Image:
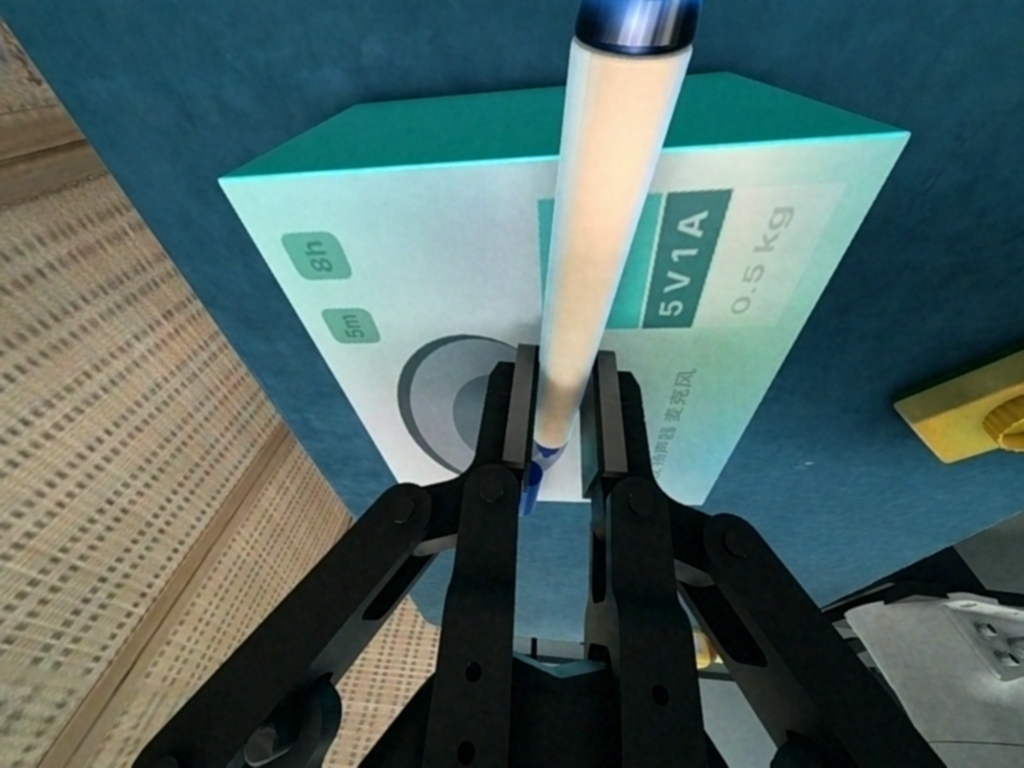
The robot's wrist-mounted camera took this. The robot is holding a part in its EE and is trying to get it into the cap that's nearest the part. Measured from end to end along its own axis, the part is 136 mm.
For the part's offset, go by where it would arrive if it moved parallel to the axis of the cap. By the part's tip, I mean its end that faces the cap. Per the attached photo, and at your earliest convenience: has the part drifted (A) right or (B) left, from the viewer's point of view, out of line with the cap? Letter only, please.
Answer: A
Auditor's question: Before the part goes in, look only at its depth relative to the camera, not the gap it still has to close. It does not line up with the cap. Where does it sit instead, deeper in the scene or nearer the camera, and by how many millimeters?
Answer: Deeper in the scene, 2.9 mm
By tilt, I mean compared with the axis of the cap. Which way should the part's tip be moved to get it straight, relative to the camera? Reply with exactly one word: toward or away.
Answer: toward
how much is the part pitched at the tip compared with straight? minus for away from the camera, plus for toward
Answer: -12°
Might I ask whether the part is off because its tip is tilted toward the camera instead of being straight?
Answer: No
